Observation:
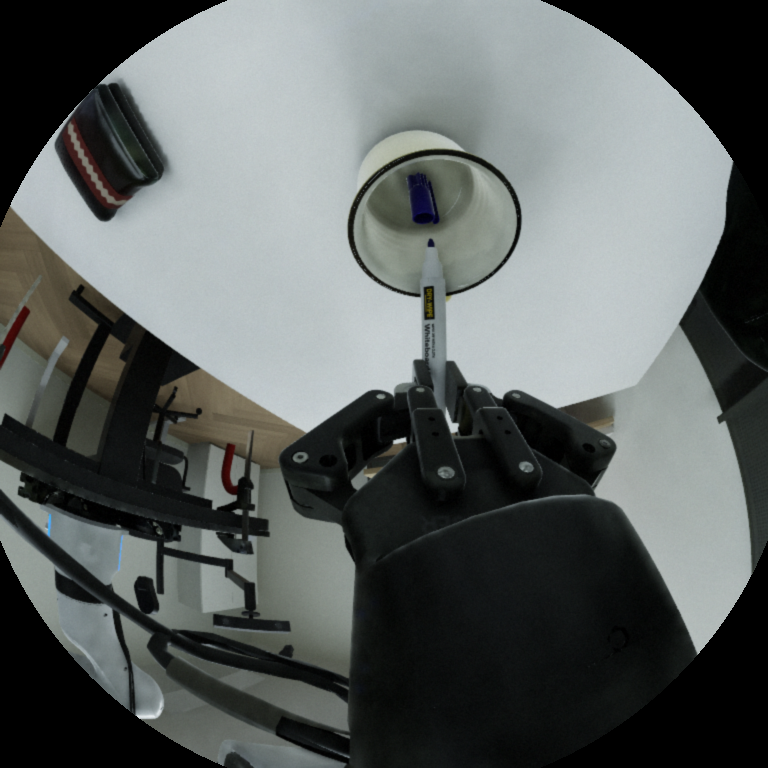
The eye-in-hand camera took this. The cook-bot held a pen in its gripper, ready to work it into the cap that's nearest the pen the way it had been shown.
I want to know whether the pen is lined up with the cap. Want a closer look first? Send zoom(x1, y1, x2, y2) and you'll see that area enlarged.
zoom(380, 180, 480, 280)
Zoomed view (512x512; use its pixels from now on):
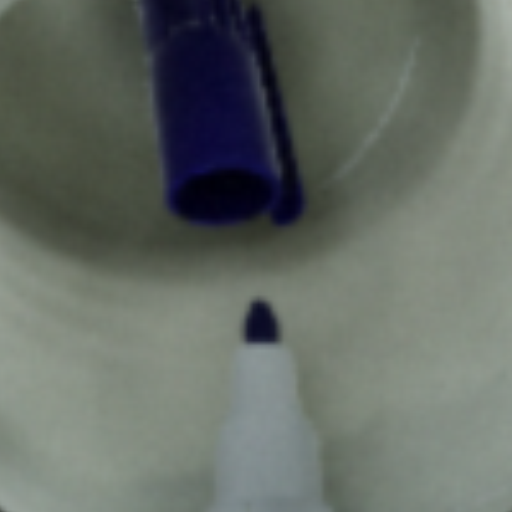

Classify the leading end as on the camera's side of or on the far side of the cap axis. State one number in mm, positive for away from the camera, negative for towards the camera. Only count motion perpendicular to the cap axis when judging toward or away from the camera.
-4.7

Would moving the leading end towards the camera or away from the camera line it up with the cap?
Away

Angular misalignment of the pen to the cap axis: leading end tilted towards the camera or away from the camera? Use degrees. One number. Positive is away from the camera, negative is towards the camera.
-5

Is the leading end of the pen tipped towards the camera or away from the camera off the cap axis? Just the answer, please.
Towards

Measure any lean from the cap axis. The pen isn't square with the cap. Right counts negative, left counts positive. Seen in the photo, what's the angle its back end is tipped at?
5°

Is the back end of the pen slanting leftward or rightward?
It slants leftward.

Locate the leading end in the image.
(259, 299)

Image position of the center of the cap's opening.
(224, 196)

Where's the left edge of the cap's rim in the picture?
(174, 203)

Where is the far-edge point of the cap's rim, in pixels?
(228, 221)

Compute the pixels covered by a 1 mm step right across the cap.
7.6

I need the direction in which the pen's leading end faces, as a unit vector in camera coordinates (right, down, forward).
[-0.01, -1.00, -0.08]

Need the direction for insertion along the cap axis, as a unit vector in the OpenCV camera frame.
[-0.08, -1.00, 0.02]

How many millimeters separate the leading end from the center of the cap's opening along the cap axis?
19.4 mm

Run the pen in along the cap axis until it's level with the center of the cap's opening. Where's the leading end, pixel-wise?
(238, 175)

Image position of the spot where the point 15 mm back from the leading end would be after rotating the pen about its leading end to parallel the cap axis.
(276, 404)
